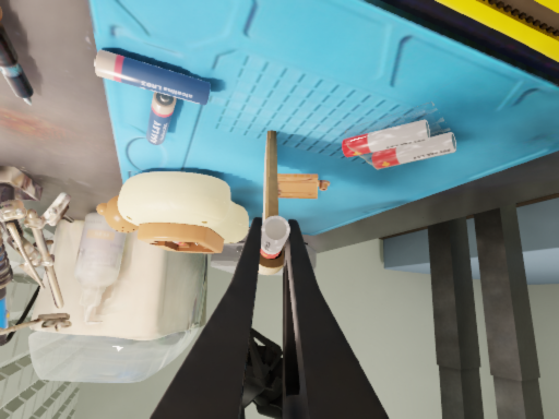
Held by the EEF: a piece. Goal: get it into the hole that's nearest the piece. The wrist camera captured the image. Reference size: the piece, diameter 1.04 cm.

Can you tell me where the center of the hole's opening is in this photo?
[271, 245]

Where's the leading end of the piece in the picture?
[269, 248]

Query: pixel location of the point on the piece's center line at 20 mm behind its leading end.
[272, 241]

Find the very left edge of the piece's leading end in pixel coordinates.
[259, 248]

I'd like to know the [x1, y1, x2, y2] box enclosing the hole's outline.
[258, 232, 285, 259]

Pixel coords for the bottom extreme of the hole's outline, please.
[271, 259]

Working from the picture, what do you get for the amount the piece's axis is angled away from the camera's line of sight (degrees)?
10

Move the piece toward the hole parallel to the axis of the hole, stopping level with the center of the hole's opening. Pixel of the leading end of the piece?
[269, 248]

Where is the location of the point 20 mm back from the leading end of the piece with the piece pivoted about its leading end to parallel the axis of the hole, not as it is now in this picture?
[272, 241]

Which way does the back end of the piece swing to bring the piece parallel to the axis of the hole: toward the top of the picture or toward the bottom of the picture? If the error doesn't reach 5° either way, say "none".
none

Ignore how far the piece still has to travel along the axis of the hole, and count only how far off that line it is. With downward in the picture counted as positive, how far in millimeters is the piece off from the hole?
+1 mm
